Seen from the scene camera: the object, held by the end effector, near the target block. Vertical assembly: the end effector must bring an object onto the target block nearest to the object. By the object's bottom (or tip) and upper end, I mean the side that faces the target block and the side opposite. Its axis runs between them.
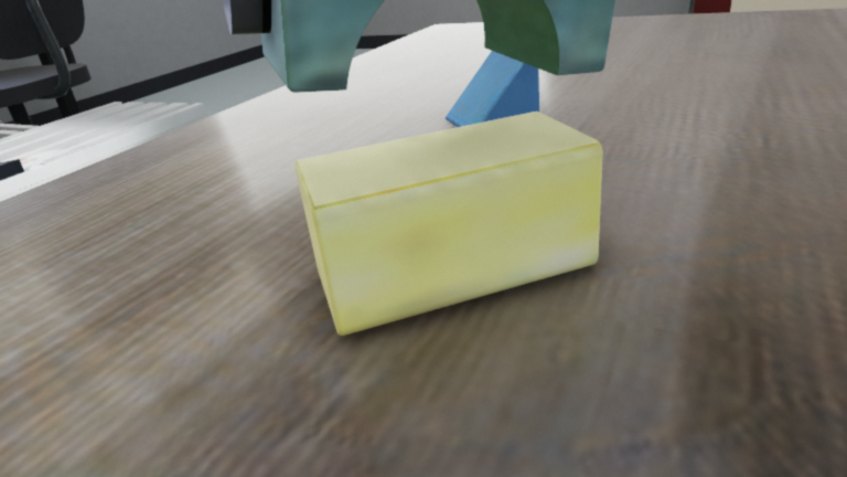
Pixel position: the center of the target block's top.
[441, 150]
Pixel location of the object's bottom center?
[432, 65]
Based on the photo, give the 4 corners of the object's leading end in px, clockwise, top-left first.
[261, 57], [527, 45], [608, 72], [289, 94]
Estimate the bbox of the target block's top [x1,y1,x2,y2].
[289, 108, 607, 207]
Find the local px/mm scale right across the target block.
4.8
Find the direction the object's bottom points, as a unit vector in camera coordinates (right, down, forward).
[-0.03, 0.88, 0.47]
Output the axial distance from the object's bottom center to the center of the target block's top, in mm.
17.5 mm
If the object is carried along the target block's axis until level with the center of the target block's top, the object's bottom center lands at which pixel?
[440, 150]
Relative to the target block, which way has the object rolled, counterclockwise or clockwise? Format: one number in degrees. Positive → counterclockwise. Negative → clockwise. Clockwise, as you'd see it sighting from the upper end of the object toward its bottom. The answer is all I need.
3
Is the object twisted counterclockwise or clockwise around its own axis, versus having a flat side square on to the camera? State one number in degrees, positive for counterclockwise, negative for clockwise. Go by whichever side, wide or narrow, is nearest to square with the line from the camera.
23
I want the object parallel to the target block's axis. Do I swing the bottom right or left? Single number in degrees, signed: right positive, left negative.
7
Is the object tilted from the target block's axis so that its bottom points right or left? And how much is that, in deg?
Left, 7 degrees
